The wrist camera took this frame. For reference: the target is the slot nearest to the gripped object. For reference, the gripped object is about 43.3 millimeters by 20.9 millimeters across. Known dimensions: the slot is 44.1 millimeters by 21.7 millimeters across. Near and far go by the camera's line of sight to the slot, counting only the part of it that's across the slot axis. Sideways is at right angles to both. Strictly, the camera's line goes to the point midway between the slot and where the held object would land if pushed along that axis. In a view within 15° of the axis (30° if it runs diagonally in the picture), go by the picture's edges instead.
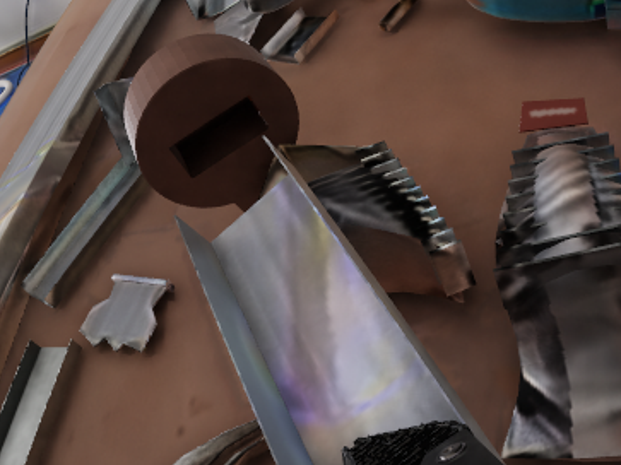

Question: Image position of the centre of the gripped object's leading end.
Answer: (235, 191)
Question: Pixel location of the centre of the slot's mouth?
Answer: (219, 137)
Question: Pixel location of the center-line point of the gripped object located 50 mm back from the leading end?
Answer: (283, 276)
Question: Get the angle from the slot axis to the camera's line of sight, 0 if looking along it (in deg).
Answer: 33 deg
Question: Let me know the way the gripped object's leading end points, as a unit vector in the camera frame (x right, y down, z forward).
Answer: [-0.30, -0.54, 0.79]
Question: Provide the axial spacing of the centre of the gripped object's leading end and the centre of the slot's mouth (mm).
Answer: 68.5 mm
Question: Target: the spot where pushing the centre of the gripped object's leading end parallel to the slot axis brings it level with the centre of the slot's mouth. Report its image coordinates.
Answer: (190, 108)
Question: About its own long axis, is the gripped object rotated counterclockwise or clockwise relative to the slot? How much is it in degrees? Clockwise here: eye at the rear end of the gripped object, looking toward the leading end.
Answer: counterclockwise, 10 deg
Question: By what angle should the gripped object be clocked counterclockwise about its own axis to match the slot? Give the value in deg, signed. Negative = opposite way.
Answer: -10
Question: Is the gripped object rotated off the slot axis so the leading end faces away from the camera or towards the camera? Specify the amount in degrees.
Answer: away, 2 deg
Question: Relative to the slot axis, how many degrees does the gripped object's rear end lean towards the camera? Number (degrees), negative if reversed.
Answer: 2
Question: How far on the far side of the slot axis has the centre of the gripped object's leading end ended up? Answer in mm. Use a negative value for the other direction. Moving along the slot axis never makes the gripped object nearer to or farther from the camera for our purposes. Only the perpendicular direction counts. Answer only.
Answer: -21.4
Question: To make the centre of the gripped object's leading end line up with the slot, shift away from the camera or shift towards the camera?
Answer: away
